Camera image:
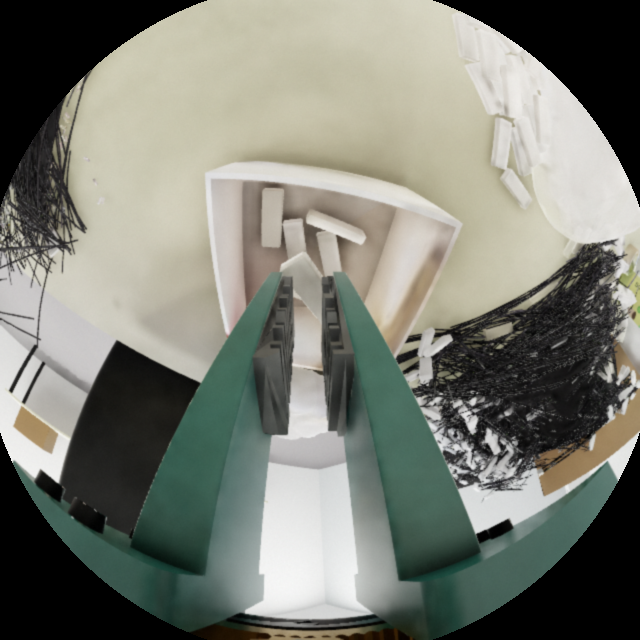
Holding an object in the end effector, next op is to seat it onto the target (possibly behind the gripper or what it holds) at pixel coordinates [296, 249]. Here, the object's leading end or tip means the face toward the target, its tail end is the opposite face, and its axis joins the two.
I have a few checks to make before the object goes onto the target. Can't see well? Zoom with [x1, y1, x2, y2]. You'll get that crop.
[240, 150, 410, 320]
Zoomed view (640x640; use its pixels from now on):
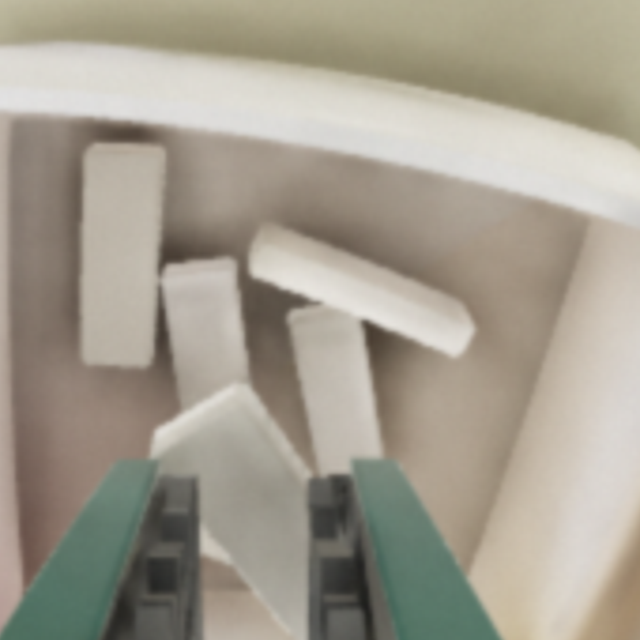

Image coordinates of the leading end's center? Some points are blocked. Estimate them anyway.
(287, 525)

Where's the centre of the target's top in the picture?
(210, 373)

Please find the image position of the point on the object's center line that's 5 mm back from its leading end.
(288, 554)

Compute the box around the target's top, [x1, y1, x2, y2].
[158, 266, 258, 469]

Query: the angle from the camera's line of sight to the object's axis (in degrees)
33

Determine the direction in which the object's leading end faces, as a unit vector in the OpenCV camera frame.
[-0.04, -0.65, 0.76]

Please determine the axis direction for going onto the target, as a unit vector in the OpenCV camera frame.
[-0.04, -0.68, 0.73]

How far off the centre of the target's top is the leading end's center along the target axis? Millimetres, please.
46.3 mm

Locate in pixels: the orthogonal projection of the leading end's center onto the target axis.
(192, 567)

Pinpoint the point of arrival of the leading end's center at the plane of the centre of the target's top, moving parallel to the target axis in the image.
(277, 341)

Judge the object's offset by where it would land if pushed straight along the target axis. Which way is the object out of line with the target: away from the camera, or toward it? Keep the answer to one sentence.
It is out of line toward the camera.

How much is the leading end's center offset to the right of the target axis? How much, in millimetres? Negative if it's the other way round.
9.5

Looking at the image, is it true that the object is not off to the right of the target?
No

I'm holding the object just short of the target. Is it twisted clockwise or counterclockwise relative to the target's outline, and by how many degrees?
Counterclockwise, 26 degrees.

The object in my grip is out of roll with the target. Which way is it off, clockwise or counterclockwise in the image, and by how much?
Counterclockwise, by 26°.
